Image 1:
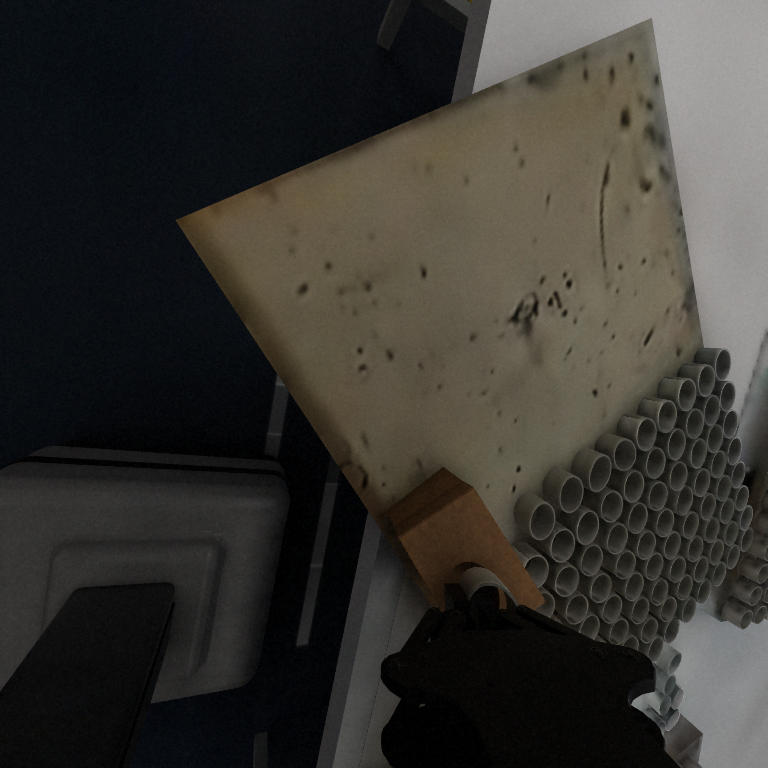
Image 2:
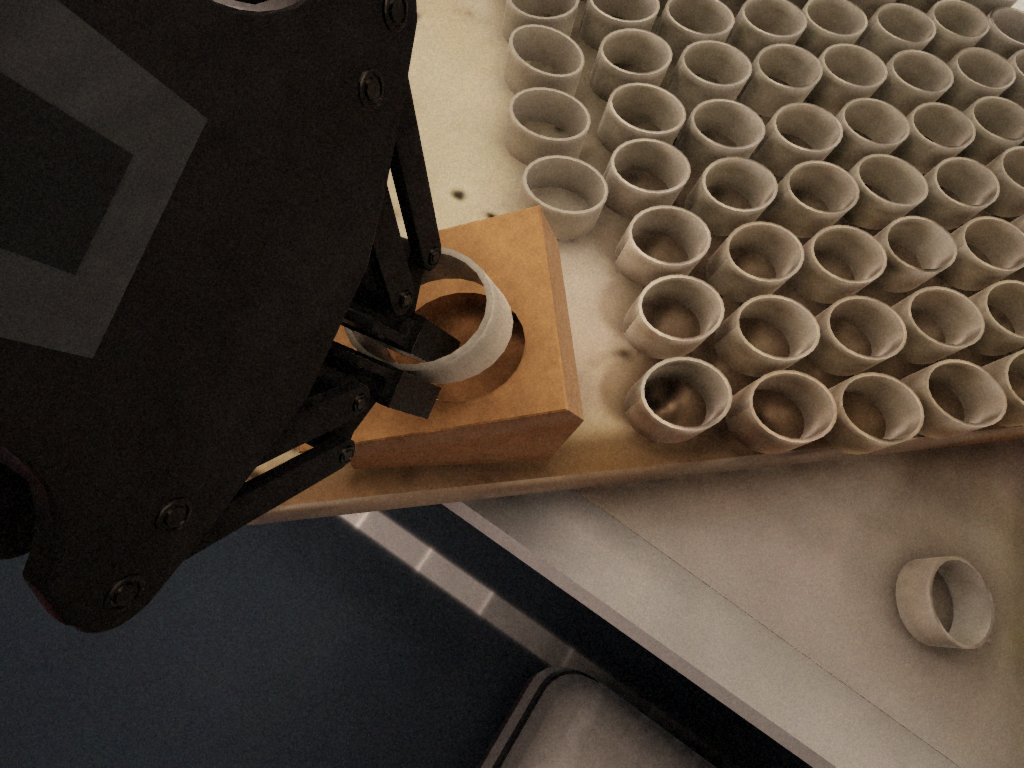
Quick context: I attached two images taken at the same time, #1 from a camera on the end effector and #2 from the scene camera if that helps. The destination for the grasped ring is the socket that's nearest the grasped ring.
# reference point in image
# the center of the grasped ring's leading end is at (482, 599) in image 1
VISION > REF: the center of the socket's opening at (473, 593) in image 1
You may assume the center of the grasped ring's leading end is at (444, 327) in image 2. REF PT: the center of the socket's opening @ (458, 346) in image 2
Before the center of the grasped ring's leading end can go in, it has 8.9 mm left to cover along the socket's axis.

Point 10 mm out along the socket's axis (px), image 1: (478, 603)
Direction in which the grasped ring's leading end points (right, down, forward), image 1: [-0.03, 0.13, 0.99]
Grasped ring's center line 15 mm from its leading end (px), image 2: (420, 310)
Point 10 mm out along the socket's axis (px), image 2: (443, 337)
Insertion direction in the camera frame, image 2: [0.27, 0.16, 0.95]
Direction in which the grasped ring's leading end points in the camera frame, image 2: [0.24, 0.16, 0.96]
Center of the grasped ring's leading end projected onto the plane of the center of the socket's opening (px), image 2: (457, 336)
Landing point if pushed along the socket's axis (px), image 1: (477, 591)
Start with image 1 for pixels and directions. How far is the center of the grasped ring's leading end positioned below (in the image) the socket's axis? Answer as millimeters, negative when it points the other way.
-1.3
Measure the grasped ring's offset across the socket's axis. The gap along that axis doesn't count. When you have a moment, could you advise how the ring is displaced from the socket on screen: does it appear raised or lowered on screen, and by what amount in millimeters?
Raised, 1.3 mm
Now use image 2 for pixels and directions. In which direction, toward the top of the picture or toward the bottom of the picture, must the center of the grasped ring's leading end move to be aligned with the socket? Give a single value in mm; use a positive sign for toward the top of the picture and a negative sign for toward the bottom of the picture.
-2.6
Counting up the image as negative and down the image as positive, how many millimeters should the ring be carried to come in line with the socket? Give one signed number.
+2.6 mm
